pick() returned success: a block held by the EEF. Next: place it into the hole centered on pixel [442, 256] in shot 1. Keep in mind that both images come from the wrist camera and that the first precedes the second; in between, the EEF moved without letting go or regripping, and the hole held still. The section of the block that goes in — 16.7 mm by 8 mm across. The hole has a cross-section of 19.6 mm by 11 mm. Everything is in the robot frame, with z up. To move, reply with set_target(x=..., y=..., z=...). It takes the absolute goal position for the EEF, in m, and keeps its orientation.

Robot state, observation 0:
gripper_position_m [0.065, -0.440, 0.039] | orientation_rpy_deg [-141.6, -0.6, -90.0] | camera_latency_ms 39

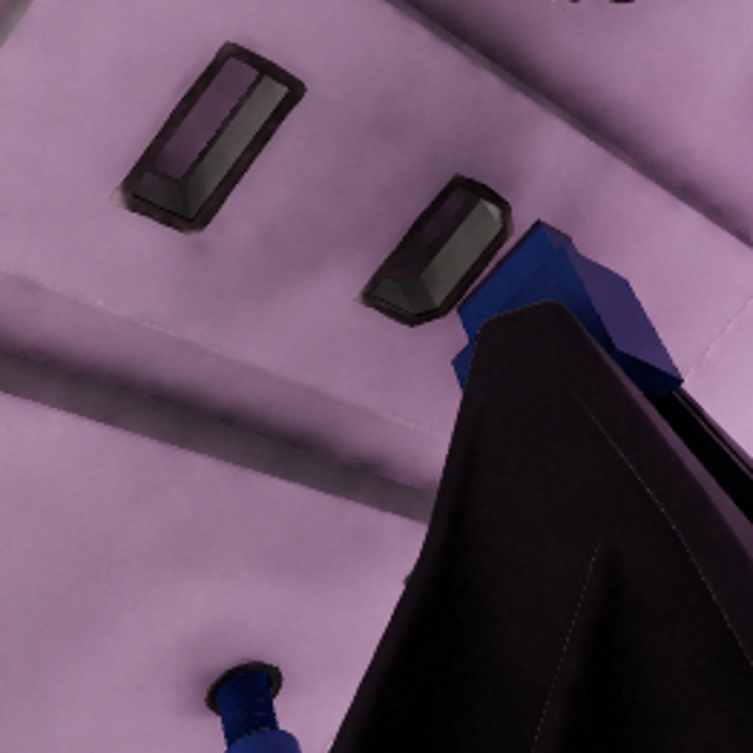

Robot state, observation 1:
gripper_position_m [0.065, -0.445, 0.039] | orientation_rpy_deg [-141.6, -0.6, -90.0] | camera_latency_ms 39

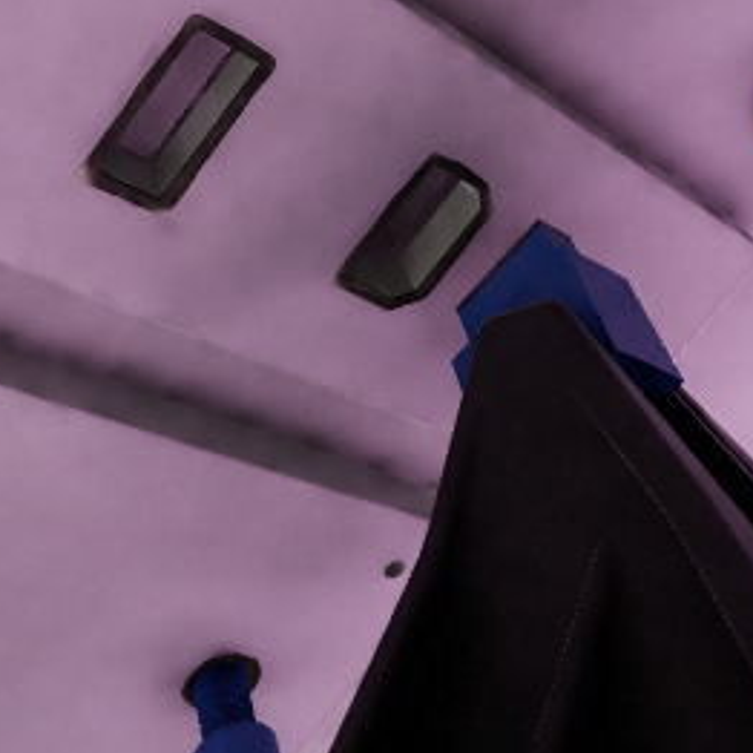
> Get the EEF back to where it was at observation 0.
set_target(x=0.065, y=-0.440, z=0.039)

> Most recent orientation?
[-141.6, -0.6, -90.0]

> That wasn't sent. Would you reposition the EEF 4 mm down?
set_target(x=0.065, y=-0.445, z=0.035)
